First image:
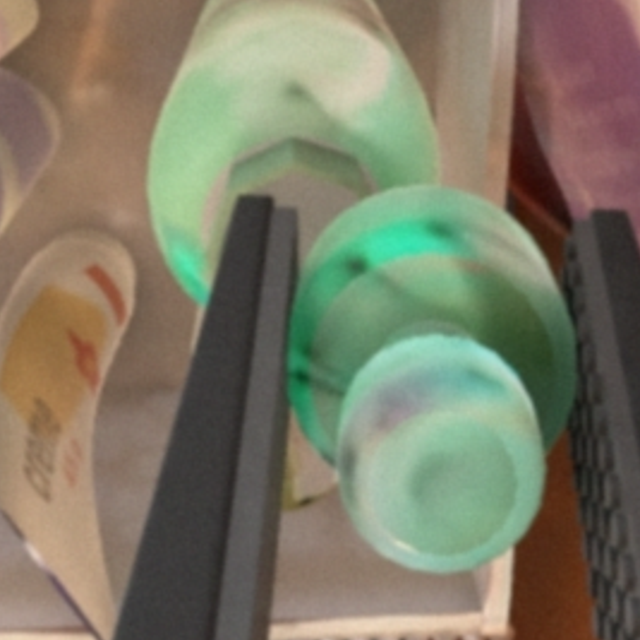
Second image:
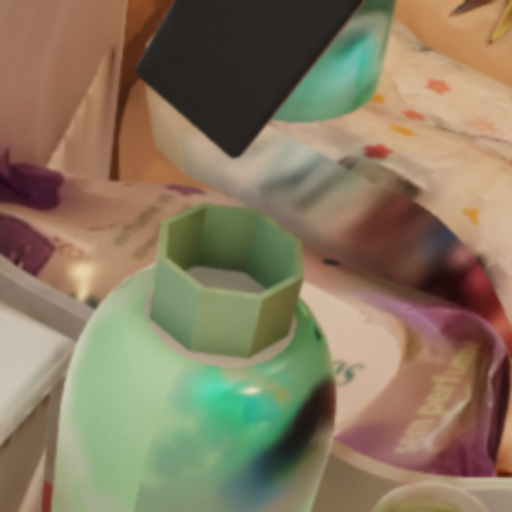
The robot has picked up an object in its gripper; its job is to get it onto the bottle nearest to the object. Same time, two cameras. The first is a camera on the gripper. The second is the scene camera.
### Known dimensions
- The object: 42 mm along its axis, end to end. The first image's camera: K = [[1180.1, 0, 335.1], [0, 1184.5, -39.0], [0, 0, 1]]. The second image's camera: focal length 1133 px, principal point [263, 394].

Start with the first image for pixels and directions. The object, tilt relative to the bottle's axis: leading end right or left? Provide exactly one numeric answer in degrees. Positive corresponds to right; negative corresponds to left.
4.3
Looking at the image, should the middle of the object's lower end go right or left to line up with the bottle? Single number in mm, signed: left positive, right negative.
15.8
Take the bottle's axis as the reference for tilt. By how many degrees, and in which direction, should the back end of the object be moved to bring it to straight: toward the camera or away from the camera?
3.6°, away from the camera
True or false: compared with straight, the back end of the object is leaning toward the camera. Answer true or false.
true
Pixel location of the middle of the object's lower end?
[425, 314]
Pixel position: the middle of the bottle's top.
[299, 252]
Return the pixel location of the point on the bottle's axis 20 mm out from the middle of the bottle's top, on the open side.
[301, 306]
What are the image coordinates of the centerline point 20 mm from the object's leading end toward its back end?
[432, 381]
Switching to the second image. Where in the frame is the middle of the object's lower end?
[284, 67]
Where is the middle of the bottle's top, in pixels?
[231, 248]
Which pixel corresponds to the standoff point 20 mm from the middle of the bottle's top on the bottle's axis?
[251, 155]
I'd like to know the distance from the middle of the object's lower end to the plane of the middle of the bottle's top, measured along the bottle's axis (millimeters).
28.8
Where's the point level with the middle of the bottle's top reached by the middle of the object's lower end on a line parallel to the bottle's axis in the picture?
[255, 202]
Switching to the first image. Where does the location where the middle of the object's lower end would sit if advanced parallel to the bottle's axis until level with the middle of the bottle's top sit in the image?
[402, 235]
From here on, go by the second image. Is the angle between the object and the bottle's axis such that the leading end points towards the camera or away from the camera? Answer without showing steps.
away
